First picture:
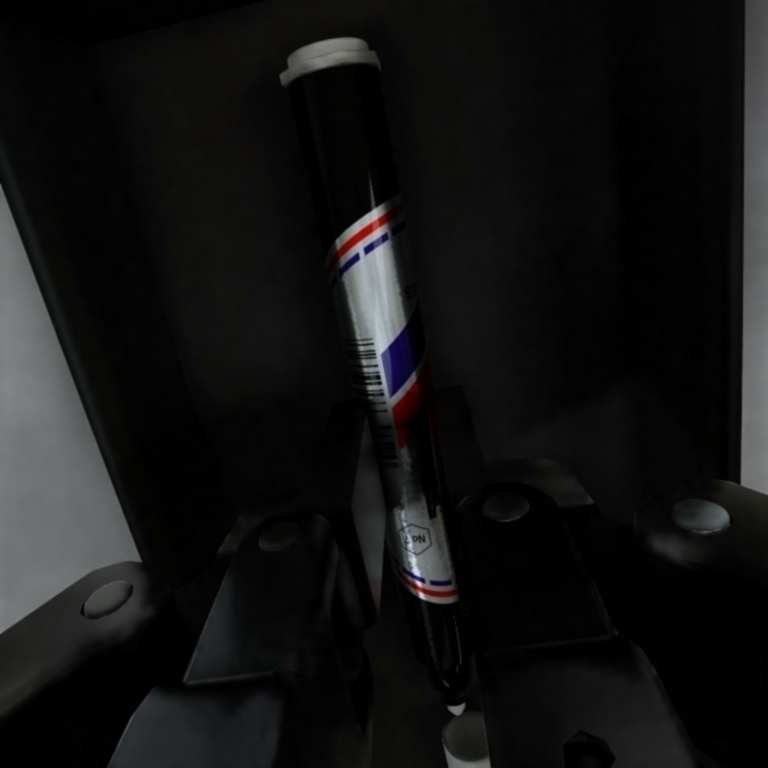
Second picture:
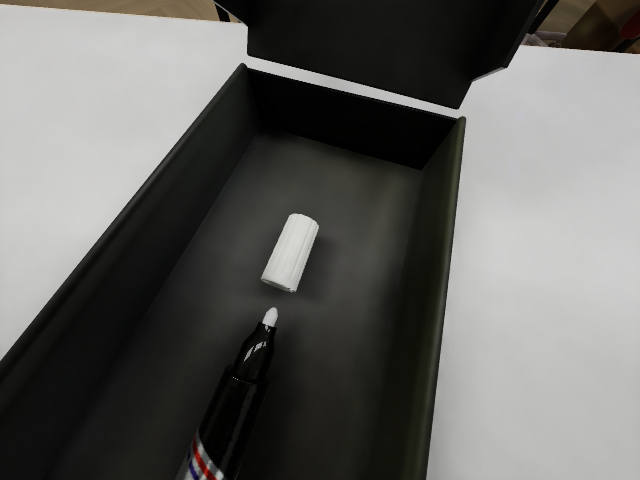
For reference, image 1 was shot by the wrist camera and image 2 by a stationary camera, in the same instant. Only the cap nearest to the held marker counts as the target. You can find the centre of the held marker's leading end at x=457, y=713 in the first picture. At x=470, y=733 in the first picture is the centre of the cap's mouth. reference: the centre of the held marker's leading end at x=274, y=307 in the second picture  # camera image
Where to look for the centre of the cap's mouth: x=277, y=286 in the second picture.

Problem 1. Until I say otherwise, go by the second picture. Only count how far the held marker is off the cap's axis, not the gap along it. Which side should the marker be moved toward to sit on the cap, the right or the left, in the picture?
left

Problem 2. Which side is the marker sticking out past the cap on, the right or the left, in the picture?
right
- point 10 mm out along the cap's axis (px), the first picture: x=464, y=701
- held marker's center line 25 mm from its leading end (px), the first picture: x=441, y=628
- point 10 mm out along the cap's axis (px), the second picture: x=266, y=313
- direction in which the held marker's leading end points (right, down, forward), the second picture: [0.32, -0.88, 0.36]
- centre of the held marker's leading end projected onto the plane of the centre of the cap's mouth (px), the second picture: x=282, y=287
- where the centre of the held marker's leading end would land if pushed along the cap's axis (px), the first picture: x=462, y=735

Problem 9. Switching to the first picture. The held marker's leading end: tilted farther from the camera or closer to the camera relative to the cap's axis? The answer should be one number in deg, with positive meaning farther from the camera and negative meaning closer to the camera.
0

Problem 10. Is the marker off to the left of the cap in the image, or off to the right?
It's off to the left.

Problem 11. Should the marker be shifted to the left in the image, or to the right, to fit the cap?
It should be shifted to the right.
